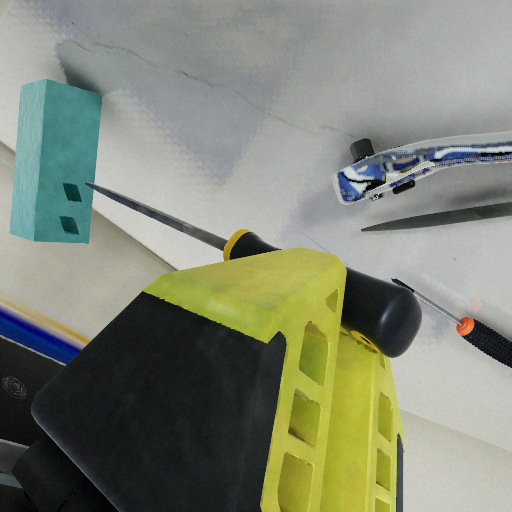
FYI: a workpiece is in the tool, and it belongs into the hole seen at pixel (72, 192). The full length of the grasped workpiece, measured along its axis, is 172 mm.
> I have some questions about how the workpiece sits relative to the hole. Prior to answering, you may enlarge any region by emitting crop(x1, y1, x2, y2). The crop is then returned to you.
crop(50, 130, 150, 230)
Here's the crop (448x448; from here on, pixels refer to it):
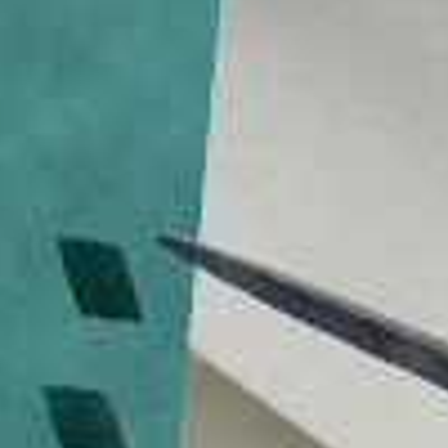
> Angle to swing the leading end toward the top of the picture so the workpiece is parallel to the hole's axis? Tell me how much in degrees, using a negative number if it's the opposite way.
-8.5
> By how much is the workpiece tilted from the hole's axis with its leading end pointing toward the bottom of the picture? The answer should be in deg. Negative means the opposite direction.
-8.5
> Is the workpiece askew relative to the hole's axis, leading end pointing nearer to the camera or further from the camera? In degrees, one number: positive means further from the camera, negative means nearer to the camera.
1.8
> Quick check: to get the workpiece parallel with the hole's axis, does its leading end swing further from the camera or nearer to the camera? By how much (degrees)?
Nearer, 1.8 deg
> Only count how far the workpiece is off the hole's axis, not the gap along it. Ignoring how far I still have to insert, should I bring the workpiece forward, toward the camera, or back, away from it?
I should bring it back.
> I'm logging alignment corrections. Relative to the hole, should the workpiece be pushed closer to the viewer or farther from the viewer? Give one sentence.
It should be pushed farther from the viewer.
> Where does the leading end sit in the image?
(161, 237)
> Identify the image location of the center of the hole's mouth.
(100, 280)
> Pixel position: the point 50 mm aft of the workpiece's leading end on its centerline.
(392, 342)
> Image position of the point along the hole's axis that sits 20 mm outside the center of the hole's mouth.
(180, 291)
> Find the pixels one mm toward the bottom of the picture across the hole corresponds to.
8.6
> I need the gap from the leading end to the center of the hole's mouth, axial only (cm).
2.5 cm
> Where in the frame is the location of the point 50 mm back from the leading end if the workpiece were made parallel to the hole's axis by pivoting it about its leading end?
(418, 260)
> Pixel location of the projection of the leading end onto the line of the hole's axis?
(200, 293)
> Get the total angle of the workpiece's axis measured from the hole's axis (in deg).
8.7 deg
